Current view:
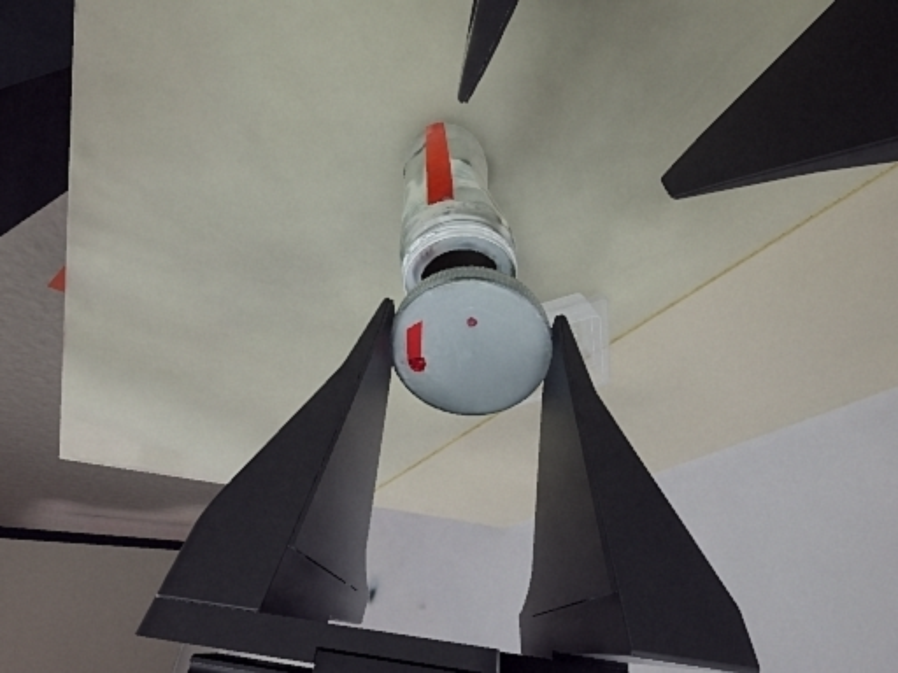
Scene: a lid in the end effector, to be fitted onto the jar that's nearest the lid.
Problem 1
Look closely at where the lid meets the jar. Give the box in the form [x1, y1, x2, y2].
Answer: [320, 200, 620, 500]
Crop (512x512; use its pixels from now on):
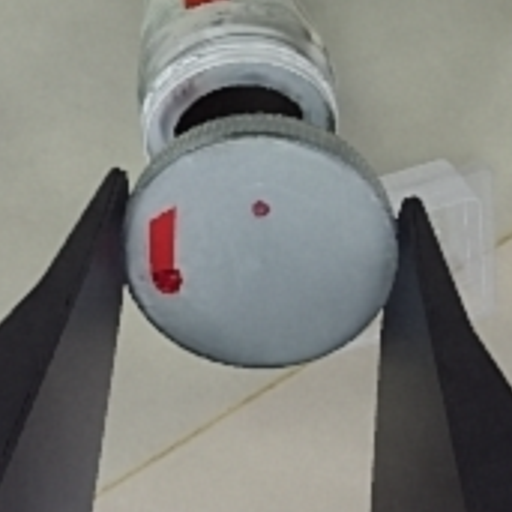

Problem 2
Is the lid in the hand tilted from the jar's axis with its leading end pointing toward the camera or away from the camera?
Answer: Away

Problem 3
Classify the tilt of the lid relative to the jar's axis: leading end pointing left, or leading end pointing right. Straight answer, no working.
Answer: Right

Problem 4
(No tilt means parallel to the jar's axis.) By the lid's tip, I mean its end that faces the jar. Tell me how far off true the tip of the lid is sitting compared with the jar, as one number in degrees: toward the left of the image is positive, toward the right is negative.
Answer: -6°
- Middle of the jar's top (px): (241, 144)
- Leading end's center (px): (257, 238)
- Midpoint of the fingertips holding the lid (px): (267, 203)
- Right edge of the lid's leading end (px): (393, 226)
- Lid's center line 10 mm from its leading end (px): (255, 265)
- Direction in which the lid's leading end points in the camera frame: [0.09, -0.50, 0.86]
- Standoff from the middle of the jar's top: 29 mm
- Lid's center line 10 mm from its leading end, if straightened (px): (263, 277)
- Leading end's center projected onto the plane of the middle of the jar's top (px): (244, 145)
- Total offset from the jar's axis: 1 mm
